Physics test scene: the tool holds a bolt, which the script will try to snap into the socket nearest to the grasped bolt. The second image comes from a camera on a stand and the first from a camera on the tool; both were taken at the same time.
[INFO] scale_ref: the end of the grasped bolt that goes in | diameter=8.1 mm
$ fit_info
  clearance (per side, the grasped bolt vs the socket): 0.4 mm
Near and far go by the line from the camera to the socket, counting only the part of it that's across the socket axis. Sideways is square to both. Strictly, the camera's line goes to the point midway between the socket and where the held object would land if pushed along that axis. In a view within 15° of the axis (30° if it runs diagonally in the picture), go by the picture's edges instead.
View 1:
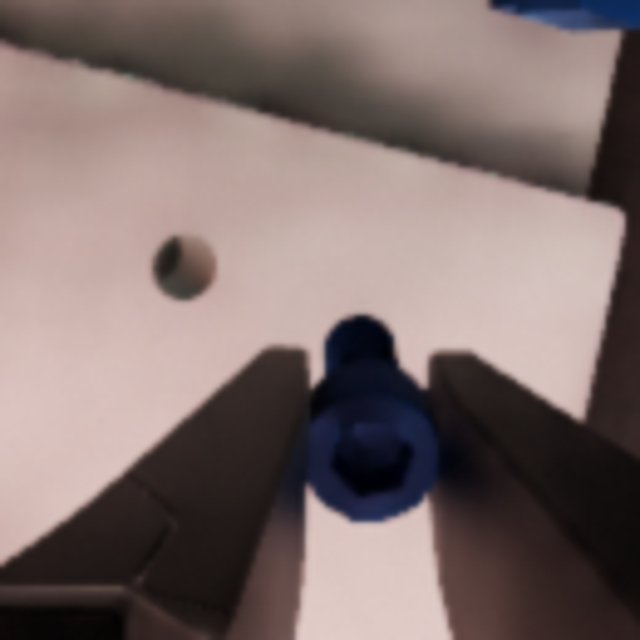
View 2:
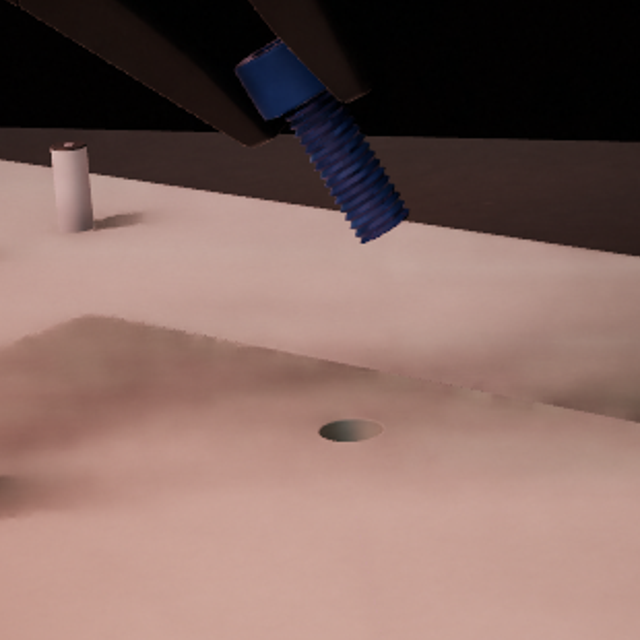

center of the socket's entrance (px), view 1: x=185, y=266
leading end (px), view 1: x=359, y=346
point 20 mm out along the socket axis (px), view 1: x=245, y=292
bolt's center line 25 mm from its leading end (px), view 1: x=369, y=442
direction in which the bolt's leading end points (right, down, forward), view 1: [0.02, -0.18, 0.98]
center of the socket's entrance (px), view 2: x=351, y=429
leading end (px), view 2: x=385, y=227
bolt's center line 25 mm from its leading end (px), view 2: x=287, y=65
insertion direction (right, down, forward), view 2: [0.03, 0.95, 0.32]
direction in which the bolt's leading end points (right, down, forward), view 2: [0.50, 0.83, 0.24]
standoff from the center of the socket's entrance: 31.7 mm
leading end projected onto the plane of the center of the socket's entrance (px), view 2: x=396, y=448
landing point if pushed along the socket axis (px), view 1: x=247, y=298
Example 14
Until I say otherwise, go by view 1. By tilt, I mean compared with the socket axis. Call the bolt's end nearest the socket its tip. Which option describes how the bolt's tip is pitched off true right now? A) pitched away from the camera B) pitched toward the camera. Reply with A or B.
A
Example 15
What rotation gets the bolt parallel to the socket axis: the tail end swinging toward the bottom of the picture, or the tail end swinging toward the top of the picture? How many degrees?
up, 18 degrees
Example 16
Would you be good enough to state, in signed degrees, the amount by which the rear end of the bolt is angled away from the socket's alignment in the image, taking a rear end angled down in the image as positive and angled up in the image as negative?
+18°
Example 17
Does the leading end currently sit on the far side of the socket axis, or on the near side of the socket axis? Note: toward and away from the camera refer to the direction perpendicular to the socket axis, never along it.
far side
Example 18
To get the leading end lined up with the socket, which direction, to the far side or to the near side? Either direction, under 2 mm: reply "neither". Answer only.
near side
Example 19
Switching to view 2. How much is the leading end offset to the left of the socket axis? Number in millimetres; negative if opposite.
-6.2
